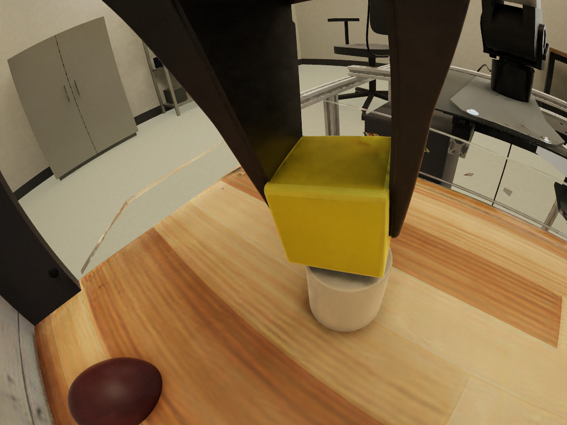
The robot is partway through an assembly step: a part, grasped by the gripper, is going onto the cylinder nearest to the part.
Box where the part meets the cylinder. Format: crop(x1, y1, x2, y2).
crop(240, 90, 480, 330)
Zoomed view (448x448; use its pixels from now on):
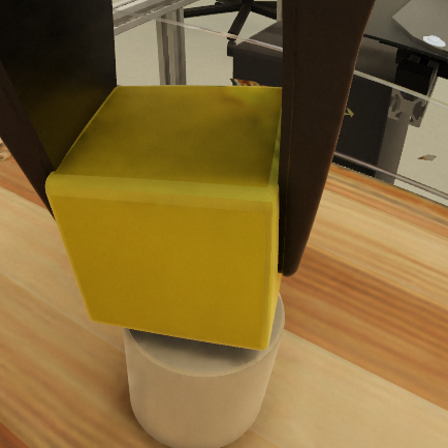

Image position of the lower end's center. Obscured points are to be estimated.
(197, 272)

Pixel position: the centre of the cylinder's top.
(204, 304)

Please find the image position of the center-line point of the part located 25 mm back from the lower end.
(182, 150)

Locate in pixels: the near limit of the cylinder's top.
(199, 375)

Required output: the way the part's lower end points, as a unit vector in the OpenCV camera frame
[0.23, 0.74, 0.63]

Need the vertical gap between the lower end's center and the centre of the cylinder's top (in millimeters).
4 mm

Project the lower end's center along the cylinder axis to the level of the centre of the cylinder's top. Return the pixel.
(196, 288)

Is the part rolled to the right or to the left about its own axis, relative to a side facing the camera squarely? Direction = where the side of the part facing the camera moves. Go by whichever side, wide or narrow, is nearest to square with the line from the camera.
Left

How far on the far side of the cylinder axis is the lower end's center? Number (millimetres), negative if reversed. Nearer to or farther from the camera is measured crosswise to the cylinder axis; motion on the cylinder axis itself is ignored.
4

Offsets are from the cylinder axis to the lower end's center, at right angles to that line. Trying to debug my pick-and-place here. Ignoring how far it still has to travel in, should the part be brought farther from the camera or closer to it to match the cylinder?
Closer

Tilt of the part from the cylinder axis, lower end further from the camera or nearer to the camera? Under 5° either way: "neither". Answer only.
neither

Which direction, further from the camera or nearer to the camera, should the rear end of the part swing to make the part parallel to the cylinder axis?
Further

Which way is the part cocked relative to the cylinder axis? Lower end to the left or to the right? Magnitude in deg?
Right, 5.8°

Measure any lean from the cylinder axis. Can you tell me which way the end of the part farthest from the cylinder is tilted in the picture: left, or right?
Left
